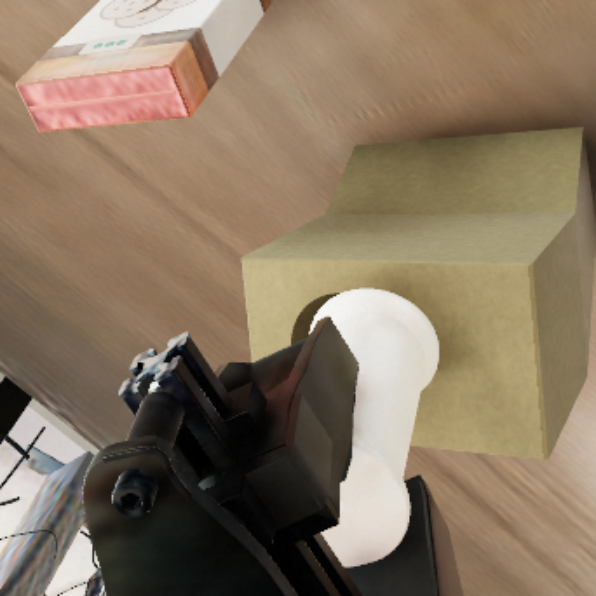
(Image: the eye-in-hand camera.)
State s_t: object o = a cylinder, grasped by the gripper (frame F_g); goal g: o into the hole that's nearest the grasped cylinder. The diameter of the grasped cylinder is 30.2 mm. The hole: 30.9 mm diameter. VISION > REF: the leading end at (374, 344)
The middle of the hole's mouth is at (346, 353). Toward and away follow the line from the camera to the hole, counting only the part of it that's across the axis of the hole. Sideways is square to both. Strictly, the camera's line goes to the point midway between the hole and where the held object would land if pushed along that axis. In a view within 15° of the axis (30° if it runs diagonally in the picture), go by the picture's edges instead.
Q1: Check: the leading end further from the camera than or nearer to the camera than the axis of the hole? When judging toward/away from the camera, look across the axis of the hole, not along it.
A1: Nearer
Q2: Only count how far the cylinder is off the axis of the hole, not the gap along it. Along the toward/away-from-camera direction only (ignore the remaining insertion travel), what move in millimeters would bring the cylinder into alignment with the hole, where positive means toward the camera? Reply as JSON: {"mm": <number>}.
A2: {"mm": -15}
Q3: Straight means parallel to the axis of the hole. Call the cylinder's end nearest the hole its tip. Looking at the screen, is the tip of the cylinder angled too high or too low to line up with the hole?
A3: Too high
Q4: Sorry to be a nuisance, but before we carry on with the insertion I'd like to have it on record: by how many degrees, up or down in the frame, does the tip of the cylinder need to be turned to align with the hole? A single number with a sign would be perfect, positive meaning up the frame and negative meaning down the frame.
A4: -18°
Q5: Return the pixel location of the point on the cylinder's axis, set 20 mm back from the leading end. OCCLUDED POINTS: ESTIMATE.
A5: (357, 400)
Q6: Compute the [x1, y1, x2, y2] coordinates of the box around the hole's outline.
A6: [290, 293, 404, 413]
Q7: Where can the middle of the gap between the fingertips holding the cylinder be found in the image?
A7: (341, 432)
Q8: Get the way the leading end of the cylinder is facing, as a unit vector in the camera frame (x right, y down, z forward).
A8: [0.20, -0.36, 0.91]
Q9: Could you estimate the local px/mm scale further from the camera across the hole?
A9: 3.5
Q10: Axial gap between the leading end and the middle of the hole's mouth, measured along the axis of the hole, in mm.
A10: 12 mm
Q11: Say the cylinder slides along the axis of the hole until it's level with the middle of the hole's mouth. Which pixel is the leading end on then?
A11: (392, 328)
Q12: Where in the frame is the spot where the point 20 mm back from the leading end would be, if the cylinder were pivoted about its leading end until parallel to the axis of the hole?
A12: (338, 376)
